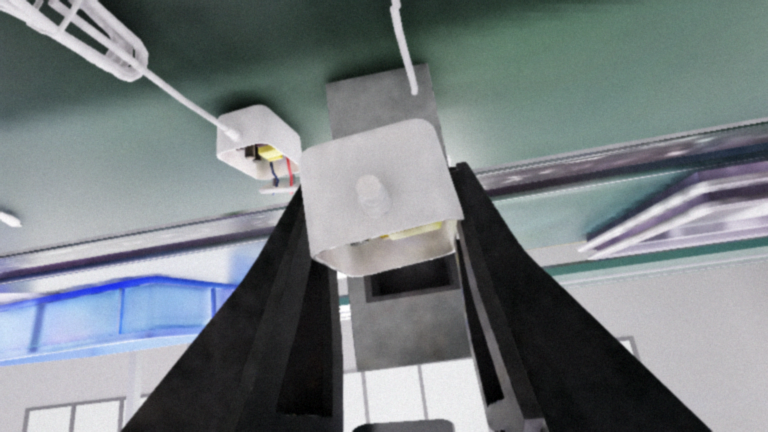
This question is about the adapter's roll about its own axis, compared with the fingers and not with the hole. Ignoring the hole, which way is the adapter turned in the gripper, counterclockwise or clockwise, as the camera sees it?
It's turned counterclockwise in the gripper.
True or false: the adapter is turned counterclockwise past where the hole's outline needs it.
True
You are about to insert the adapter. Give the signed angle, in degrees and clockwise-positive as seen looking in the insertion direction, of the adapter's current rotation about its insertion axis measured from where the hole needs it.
-5°
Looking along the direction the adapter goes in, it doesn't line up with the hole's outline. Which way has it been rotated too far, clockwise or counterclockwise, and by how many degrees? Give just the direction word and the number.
counterclockwise 5
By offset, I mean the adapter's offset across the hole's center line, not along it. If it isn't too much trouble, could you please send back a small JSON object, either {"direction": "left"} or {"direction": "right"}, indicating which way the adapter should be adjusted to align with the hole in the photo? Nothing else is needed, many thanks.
{"direction": "right"}
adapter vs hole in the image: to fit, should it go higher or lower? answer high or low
low
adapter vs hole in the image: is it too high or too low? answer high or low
high
